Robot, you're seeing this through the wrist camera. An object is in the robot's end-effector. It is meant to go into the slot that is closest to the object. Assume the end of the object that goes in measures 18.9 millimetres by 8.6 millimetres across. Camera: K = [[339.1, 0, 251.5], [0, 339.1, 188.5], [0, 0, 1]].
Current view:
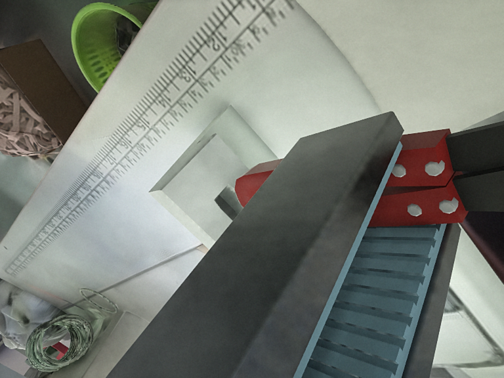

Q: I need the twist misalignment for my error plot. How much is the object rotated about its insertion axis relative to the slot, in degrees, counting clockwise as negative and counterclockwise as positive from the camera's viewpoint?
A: -13°

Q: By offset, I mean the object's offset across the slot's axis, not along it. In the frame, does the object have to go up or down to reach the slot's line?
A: It has to go down in the frame.

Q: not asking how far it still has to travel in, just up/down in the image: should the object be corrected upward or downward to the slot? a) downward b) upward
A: a

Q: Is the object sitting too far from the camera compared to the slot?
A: No

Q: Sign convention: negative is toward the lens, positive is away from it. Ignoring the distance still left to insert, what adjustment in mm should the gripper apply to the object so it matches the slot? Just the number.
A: 2.0

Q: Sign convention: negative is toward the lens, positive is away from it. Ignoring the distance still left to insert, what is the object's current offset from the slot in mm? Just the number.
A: -2.0

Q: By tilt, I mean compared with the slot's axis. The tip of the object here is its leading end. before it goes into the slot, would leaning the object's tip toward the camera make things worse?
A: yes

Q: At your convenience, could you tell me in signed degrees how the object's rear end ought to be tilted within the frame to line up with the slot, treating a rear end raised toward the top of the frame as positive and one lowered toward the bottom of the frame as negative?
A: -2°

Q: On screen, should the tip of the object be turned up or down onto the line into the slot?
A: up

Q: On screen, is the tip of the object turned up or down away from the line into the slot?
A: down
